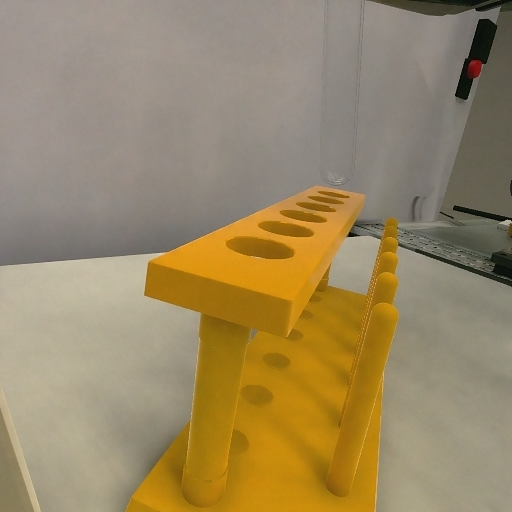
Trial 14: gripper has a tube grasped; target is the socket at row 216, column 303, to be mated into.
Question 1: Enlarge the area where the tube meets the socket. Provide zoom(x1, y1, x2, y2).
zoom(210, 30, 460, 280)
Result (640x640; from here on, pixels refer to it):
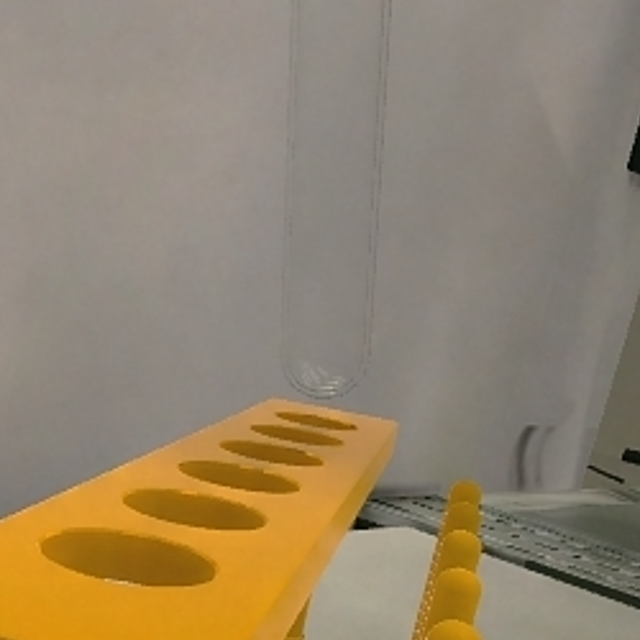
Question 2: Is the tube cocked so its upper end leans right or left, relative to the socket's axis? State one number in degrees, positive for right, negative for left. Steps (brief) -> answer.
Leading end at (322, 398)
50 mm back along its center line: (337, 75)
If it were straight, that would be at (389, 80)
The difference has a component of 51.8 px left
At about 6.49 px/mm, that's 51.8 / 6.49 = 8.0 mm
Its upper end leans asin(8.0 / 50) = 9° that way, so its leading end points right
=> -9
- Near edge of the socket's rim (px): (235, 488)
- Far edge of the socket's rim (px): (243, 465)
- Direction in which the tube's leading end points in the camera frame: [0.02, 0.95, 0.32]
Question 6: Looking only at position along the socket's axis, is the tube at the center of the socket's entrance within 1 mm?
No
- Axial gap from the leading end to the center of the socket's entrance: 16.7 mm
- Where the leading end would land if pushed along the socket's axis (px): (302, 492)
